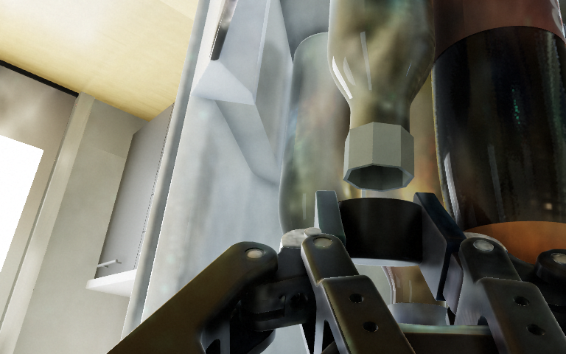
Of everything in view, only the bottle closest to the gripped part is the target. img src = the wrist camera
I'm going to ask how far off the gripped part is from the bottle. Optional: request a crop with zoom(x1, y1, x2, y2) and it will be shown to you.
zoom(260, 110, 440, 290)
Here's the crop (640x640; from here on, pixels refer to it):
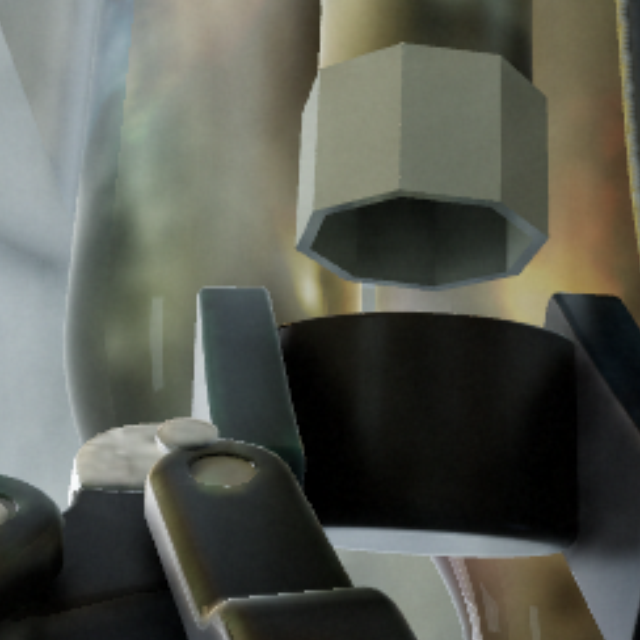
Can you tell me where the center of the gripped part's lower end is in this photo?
[418, 342]
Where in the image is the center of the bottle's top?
[417, 245]
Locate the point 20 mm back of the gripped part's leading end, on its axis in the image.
[415, 544]
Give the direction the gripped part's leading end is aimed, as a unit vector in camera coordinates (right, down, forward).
[0.07, -0.97, 0.24]
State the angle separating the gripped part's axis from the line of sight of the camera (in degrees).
79.0 degrees
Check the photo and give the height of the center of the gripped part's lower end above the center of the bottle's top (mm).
10.5 mm
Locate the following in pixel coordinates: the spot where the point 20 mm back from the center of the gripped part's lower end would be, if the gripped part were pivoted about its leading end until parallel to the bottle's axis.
[416, 539]
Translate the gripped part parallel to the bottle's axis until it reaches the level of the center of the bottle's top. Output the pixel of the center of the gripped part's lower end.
[419, 246]
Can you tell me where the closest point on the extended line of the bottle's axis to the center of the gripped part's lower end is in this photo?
[416, 341]
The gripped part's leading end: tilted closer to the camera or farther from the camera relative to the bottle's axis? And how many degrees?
closer, 9.1 degrees
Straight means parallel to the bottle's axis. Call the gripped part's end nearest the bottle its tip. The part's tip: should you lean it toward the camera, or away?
away
